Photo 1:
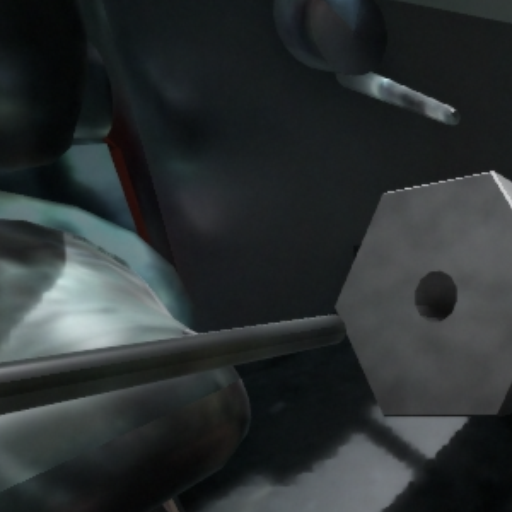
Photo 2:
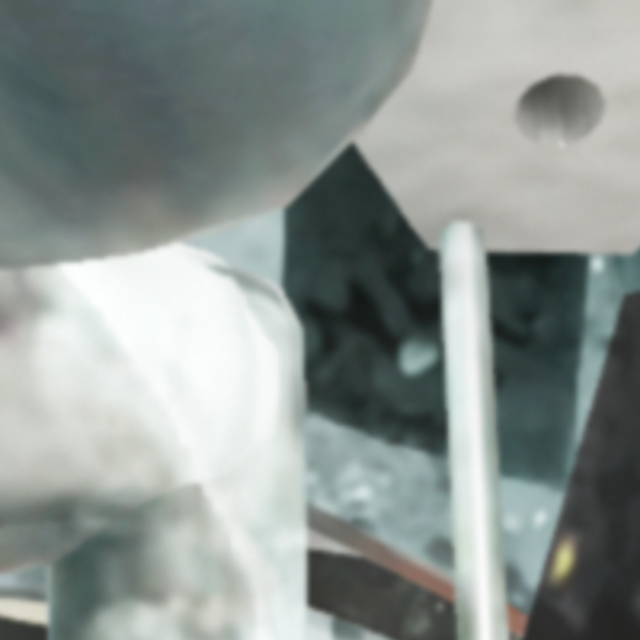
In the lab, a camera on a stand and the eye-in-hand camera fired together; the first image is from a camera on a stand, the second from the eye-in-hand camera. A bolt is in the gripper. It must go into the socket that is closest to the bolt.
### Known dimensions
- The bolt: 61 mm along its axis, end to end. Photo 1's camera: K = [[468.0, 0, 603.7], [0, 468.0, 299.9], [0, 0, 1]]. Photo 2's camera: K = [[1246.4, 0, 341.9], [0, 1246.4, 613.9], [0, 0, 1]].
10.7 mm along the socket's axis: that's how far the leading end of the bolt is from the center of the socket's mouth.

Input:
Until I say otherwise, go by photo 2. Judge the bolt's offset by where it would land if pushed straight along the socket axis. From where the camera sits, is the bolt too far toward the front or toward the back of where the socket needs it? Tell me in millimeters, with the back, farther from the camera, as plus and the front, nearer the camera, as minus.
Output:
+3 mm
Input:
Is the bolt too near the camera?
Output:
No
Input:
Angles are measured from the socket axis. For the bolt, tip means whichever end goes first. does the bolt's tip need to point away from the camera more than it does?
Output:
yes
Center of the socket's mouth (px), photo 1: (435, 296)
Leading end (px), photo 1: (337, 328)
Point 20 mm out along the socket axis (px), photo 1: (328, 282)
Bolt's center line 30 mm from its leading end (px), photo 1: (57, 378)
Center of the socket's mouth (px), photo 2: (559, 111)
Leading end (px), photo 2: (461, 231)
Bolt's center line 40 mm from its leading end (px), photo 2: (482, 631)
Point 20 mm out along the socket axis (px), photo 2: (572, 272)
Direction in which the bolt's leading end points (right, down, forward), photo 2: [-0.02, -0.96, 0.28]
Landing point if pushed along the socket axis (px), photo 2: (459, 149)
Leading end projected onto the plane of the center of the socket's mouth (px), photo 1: (391, 330)
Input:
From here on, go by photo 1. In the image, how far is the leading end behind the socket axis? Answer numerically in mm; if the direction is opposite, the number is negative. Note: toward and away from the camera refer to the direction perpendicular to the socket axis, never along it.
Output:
8
